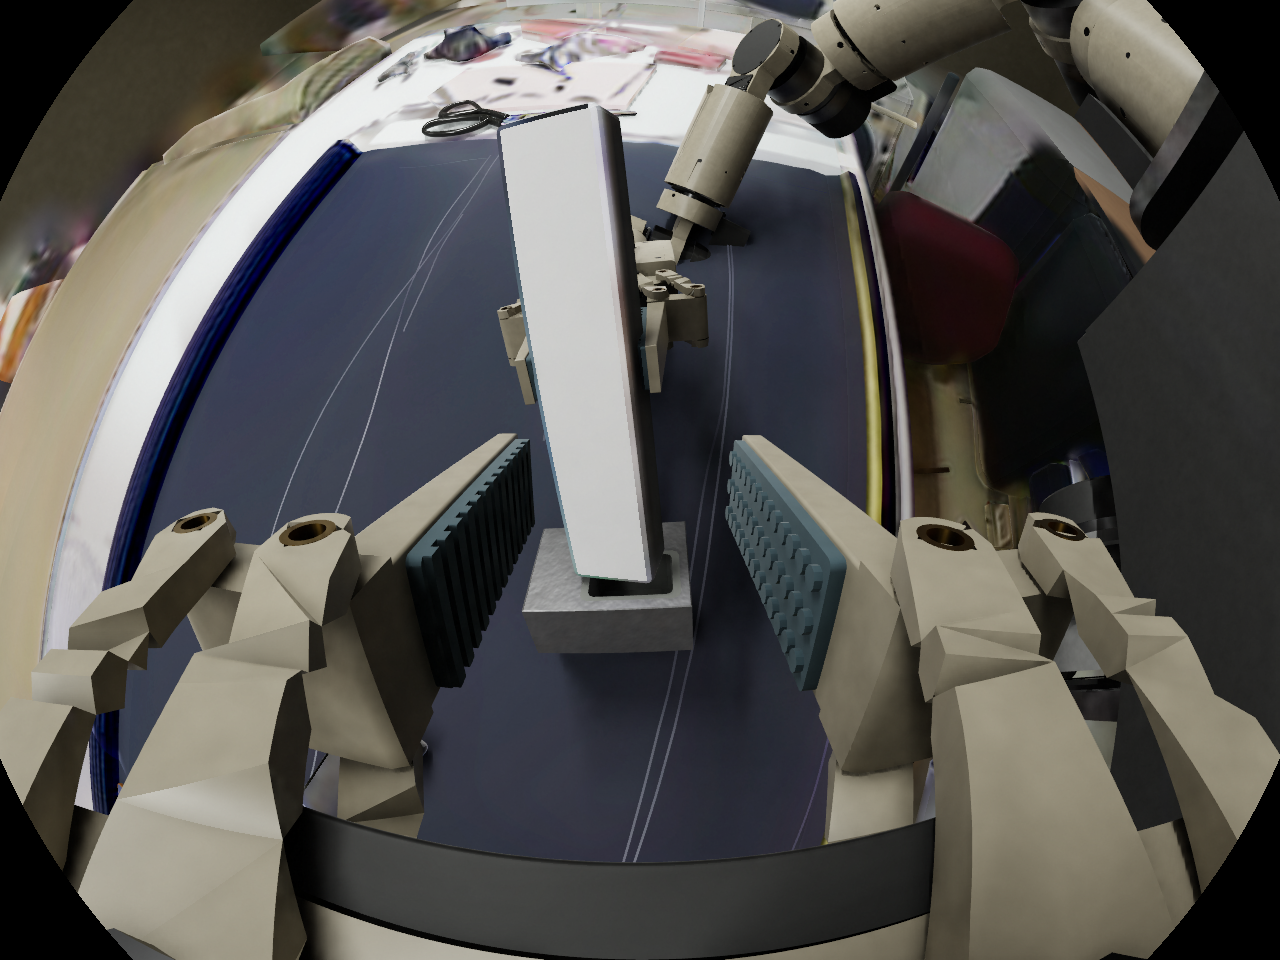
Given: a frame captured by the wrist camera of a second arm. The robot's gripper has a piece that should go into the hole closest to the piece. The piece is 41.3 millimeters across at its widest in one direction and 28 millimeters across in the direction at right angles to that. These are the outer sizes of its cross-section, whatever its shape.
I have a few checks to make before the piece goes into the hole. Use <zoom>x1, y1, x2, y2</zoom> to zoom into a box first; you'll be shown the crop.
<zoom>310, 260, 740, 690</zoom>
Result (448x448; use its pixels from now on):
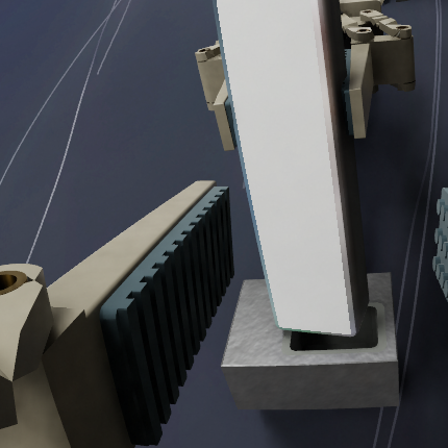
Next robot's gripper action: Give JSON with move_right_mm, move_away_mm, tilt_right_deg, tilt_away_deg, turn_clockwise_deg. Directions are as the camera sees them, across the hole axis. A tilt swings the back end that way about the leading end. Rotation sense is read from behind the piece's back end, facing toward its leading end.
{"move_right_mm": 4.3, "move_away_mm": -4.3, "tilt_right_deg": 0, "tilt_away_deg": -5, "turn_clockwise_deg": -13}
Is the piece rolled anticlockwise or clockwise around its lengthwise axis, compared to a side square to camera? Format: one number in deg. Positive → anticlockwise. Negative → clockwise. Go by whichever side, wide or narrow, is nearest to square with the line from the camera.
-22
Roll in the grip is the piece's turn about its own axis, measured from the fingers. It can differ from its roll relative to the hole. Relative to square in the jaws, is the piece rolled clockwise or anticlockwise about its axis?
clockwise
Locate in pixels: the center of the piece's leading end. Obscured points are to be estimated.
[323, 317]
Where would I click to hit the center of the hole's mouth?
[334, 328]
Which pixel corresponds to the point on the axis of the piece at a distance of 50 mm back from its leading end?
[309, 227]
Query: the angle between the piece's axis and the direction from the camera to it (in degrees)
52°
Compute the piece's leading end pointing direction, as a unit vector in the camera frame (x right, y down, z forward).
[0.10, 0.87, 0.48]
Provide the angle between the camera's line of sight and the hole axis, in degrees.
45°
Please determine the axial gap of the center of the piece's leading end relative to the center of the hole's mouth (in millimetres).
4.2 mm
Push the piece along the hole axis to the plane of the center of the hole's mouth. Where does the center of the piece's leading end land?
[324, 323]
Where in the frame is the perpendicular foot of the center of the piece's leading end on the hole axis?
[333, 321]
